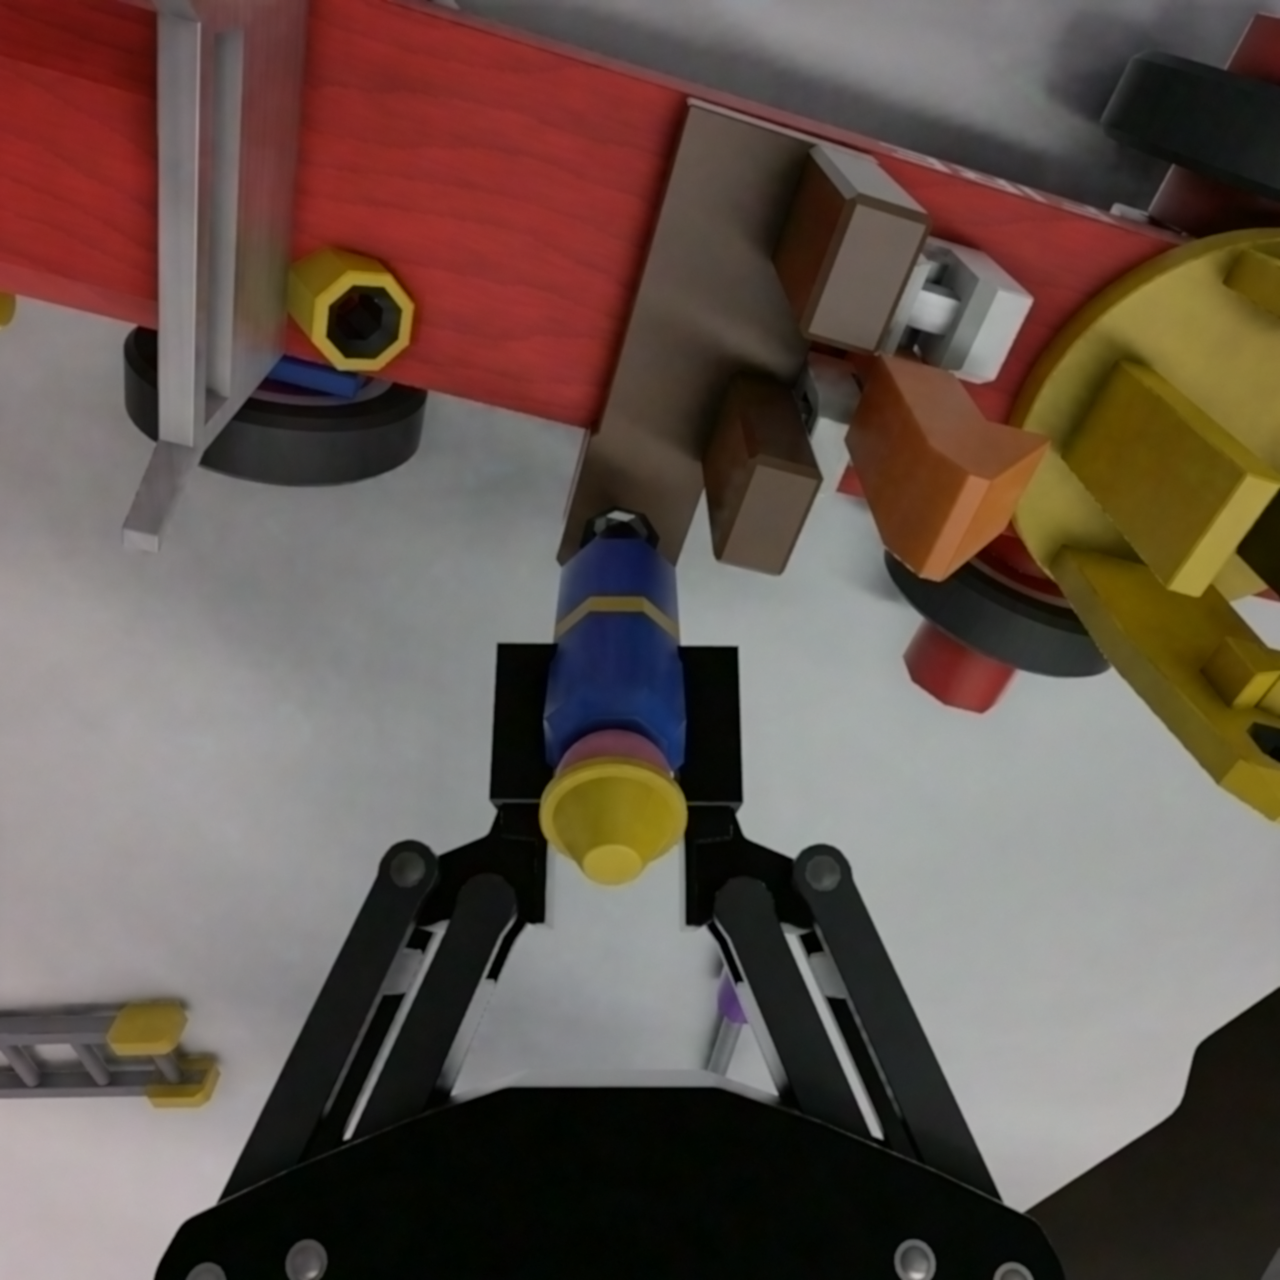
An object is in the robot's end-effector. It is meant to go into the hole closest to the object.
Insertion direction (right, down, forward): [0.00, -0.58, 0.82]
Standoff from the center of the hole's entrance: 2 mm
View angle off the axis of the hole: 30°
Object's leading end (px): (619, 532)
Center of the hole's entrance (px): (619, 542)

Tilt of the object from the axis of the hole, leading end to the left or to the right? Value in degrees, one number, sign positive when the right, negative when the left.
0
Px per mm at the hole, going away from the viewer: 5.5
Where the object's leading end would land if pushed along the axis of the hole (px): (620, 524)

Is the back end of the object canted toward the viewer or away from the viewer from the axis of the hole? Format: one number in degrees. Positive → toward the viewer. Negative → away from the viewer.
0
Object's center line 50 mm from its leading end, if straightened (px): (613, 747)
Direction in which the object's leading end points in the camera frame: [0.00, -0.58, 0.82]

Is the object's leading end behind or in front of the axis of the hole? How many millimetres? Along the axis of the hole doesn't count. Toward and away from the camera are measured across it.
In front, 3 mm

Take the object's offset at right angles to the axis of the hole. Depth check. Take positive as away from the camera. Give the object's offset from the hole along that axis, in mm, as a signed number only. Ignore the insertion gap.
-3
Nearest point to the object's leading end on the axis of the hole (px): (619, 550)
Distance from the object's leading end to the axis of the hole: 3 mm
